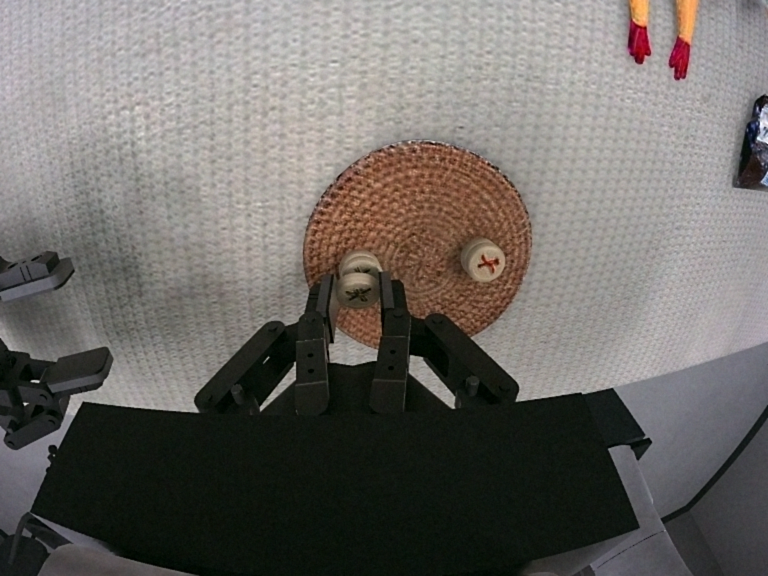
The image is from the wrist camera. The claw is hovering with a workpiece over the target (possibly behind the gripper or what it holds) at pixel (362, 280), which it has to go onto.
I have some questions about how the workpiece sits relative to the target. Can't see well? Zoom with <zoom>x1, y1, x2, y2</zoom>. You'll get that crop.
<zoom>310, 230, 410, 330</zoom>
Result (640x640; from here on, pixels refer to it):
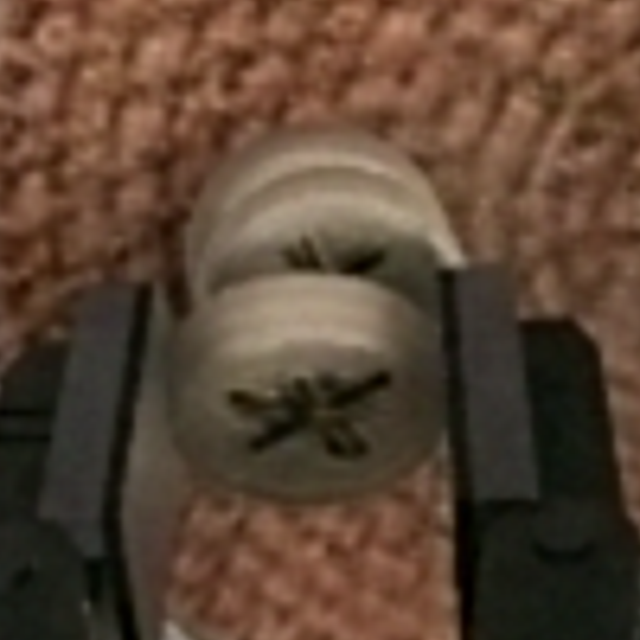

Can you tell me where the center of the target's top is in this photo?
(335, 321)

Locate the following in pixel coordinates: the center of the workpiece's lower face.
(306, 355)

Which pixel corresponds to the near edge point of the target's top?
(325, 201)

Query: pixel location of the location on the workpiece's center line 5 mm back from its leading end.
(306, 397)

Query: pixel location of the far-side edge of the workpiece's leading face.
(317, 439)

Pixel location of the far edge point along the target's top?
(344, 435)

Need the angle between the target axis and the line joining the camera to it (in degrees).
29 deg

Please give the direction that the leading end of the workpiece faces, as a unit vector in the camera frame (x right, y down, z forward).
[-0.05, -0.78, 0.62]

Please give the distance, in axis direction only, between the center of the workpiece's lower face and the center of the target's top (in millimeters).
7.1 mm

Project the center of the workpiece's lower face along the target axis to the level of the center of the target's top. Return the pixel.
(303, 318)

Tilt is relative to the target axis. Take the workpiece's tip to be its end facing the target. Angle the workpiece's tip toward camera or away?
away

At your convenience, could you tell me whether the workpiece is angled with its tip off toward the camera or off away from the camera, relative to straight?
Toward

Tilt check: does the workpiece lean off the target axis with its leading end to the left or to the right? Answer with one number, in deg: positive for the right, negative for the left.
3

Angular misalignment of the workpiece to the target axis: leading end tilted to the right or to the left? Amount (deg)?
Right, 3 deg

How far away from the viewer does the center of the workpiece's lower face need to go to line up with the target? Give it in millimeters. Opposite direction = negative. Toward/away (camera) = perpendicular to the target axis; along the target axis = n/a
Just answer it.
0.6

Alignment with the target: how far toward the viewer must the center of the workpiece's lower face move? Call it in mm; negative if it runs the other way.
-0.6

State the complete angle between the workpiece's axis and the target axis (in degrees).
21 deg
